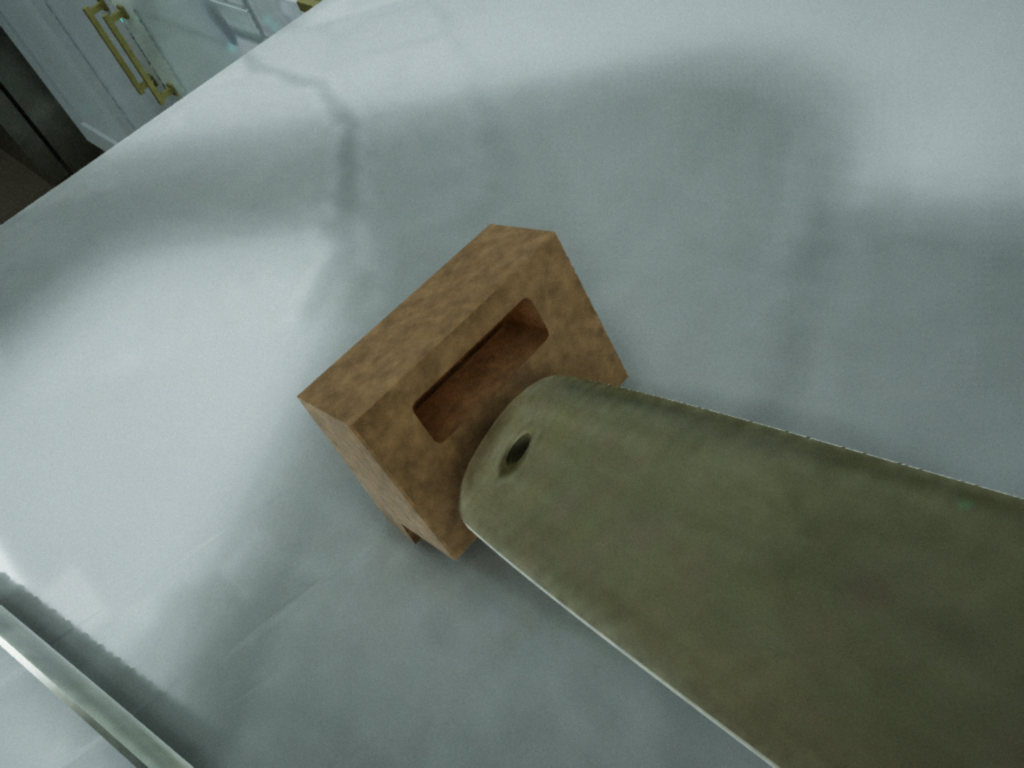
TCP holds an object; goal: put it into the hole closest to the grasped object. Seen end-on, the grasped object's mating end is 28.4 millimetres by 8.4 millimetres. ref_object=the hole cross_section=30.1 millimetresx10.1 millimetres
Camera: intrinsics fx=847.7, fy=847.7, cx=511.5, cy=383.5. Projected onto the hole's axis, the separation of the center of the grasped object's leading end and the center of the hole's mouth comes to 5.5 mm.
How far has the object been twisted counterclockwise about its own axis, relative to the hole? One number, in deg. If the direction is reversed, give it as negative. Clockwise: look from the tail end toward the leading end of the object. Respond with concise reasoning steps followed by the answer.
Across its leading end, its midline runs from [480, 479] to [524, 412]
Matched to the hole, that would run from [472, 472] to [531, 419]
So it's rolled about 16° counterclockwise
Answer: 16

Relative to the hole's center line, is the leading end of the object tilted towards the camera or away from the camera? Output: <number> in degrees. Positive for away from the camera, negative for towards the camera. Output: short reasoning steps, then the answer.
Leading end at [502, 445]
50 mm back along its center line: [631, 510]
If it were straight, that would be at [727, 549]
The difference has a component of 83.5 px towards the camera
At about 4.87 px/mm, that's 83.5 / 4.87 = 17.1 mm
Its tail end leans asin(17.1 / 50) = 20° that way, so its leading end points away from the camera
Answer: 20

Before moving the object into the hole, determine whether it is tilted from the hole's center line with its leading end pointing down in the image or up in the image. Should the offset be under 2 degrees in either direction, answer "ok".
ok

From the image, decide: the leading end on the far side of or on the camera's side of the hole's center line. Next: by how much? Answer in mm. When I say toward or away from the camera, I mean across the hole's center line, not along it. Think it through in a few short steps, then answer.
Leading end at [502, 445], hole at [484, 369]
Gap along the axis ≈ 5.5 mm
Pushed straight in, it lands at [484, 437]
Its miss has a component of 26.1 px away from the camera
Scale that way ≈ 4.37 px/mm
Offset = 26.1 / 4.37 = 6.0 mm
Answer: Far side, 6.0 mm
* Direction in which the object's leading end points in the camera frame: [-0.32, -0.09, 0.94]
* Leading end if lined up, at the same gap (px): [502, 376]
